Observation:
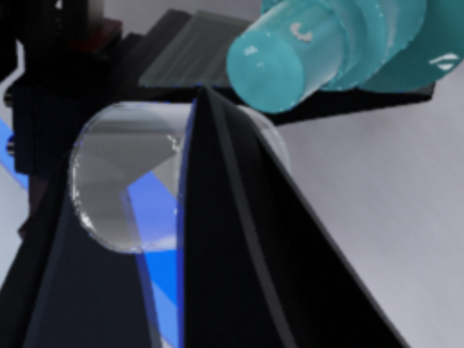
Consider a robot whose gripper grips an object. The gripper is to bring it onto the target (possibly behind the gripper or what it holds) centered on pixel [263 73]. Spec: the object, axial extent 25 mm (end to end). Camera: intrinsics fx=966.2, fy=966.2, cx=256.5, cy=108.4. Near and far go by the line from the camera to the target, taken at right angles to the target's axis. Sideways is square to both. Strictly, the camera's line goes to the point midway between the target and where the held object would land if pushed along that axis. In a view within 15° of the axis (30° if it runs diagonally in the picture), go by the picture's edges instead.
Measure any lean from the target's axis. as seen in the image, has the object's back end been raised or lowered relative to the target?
it's been raised.

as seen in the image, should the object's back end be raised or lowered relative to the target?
it should be lowered.

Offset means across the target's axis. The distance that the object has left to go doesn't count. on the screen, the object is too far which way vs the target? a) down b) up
a

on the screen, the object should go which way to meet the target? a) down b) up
b
